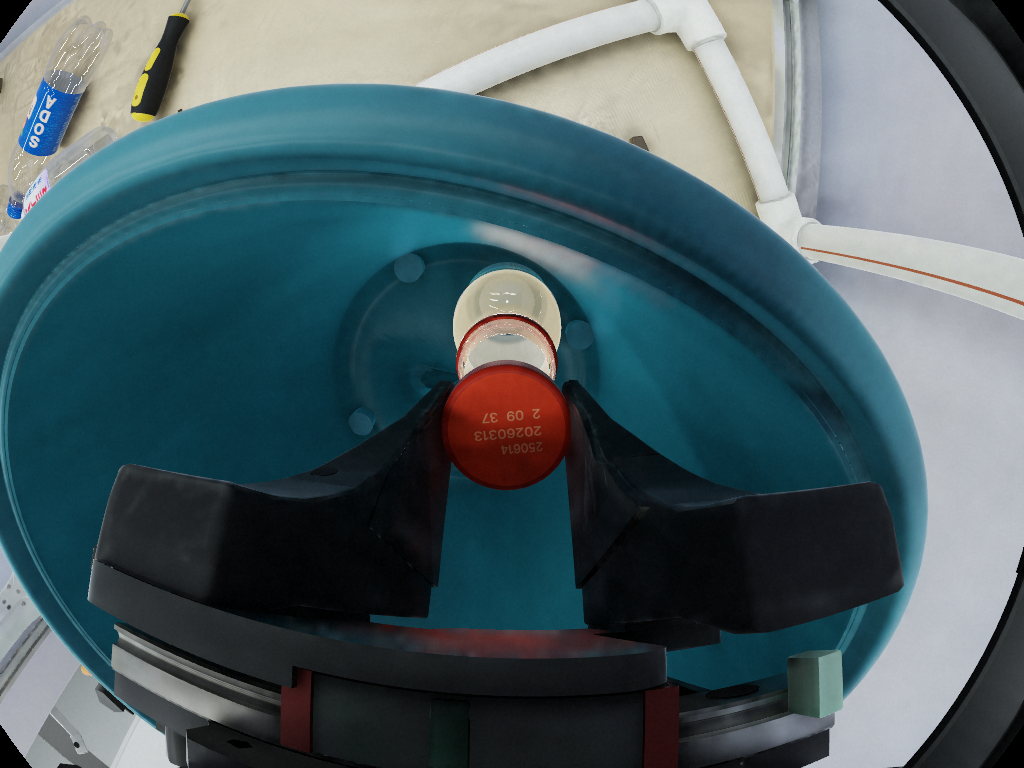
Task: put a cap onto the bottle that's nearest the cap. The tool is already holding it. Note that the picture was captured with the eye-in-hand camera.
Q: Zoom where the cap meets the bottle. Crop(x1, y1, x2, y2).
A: crop(400, 300, 650, 550)
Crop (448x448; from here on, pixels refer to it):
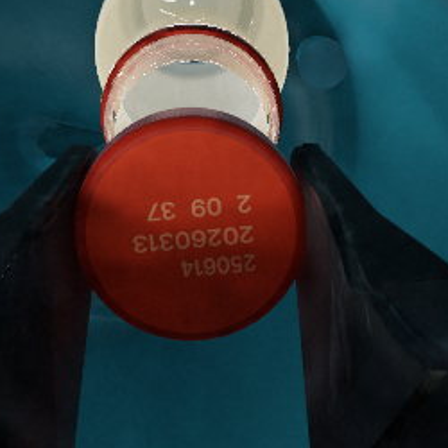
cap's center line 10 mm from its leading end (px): (191, 232)
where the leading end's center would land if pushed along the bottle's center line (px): (190, 161)
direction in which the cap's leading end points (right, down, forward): [-0.02, -0.17, 0.99]
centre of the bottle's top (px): (191, 135)
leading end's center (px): (190, 217)
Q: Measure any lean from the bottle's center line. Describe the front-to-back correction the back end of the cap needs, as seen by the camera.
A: Leaning away from the camera
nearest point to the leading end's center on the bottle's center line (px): (191, 186)
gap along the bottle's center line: 26 mm
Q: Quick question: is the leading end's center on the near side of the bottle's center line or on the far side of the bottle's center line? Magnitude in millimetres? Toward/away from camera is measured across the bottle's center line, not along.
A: far side, 6 mm
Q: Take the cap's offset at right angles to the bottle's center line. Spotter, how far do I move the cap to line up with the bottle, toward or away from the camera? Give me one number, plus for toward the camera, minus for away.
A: +6 mm
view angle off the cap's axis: 15 deg
